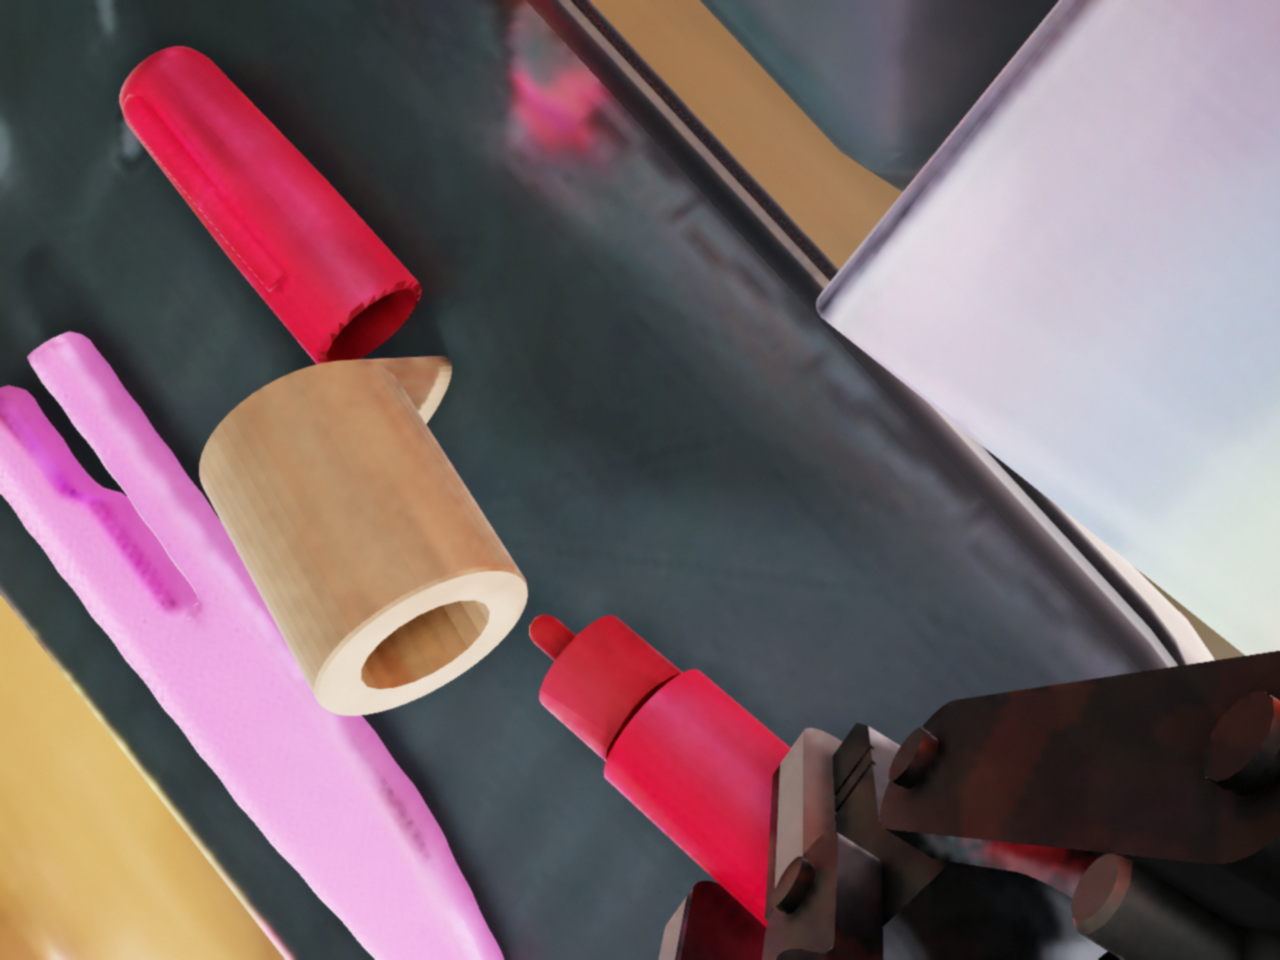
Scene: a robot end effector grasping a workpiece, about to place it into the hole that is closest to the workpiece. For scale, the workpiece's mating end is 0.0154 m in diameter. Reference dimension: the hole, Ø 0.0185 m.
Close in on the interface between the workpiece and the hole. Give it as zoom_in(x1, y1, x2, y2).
zoom_in(170, 260, 870, 960)
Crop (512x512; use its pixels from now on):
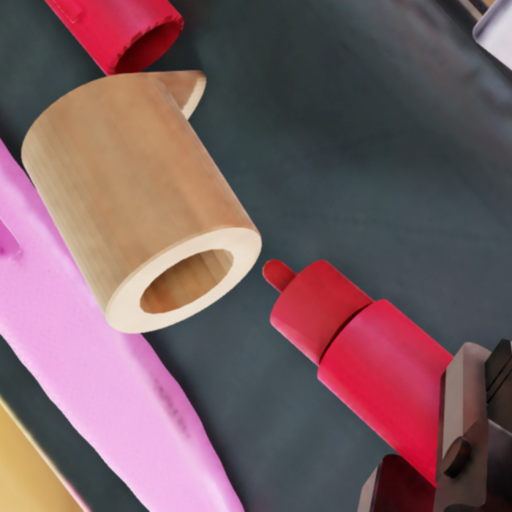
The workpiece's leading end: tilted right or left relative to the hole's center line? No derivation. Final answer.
Left
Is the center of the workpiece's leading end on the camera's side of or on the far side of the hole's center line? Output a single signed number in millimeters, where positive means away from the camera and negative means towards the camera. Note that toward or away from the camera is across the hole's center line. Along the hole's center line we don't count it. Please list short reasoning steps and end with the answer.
Leading end at (266, 263), hole at (187, 281)
Gap along the axis ≈ 0.6 mm
Pushed straight in, it lands at (264, 261)
Its miss has a component of 22.9 px away from the camera
Scale that way ≈ 2.15 px/mm
Offset = 22.9 / 2.15 = 10.7 mm
=> 10.7
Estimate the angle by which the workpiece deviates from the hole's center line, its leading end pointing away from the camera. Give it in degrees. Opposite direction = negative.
2
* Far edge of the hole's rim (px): (199, 298)
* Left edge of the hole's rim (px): (141, 310)
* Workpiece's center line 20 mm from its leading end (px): (343, 332)
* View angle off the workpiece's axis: 67 degrees
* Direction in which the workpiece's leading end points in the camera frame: [-0.72, -0.57, 0.39]
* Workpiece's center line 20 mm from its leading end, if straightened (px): (321, 351)
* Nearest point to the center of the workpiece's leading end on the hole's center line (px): (189, 284)
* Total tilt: 15 degrees
